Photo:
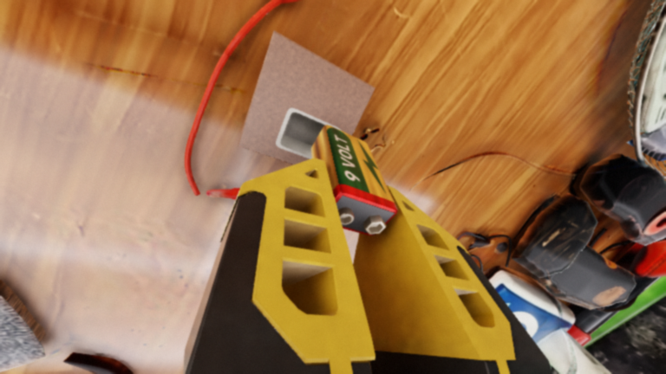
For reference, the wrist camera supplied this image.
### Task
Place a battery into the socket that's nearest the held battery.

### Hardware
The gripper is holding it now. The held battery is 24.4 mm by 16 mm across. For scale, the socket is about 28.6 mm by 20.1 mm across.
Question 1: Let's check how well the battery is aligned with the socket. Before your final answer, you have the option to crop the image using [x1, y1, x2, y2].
[260, 50, 480, 270]
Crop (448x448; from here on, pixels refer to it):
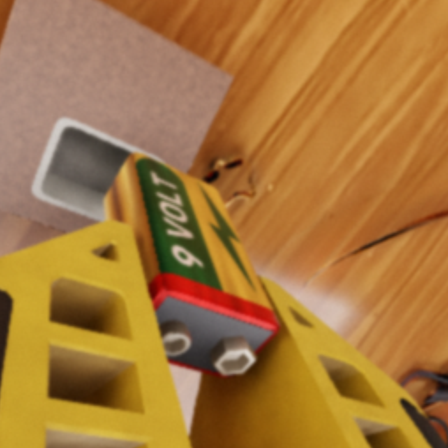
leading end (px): (161, 196)
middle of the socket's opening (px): (100, 178)
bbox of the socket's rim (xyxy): [38, 122, 160, 226]
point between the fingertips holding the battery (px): (173, 266)
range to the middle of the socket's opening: 13.5 cm
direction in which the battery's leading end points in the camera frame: [-0.13, -0.65, 0.75]
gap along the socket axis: 24.4 mm
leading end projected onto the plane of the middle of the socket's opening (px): (137, 170)
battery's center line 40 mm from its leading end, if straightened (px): (228, 269)

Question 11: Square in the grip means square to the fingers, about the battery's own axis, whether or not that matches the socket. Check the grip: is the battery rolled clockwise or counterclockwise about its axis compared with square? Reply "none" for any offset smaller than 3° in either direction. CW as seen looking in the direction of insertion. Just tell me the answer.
none

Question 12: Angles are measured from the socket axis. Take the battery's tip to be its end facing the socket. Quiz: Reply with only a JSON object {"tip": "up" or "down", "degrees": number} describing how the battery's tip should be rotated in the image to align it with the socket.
{"tip": "down", "degrees": 13}

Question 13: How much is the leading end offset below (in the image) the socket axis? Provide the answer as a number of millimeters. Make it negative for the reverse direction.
-1.5

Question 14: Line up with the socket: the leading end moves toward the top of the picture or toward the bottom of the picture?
down

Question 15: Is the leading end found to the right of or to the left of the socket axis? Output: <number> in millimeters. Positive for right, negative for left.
10.6

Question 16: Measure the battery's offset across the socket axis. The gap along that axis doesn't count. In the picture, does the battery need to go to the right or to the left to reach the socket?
It needs to go to the left.

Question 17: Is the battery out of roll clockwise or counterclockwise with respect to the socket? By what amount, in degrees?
clockwise, 1°
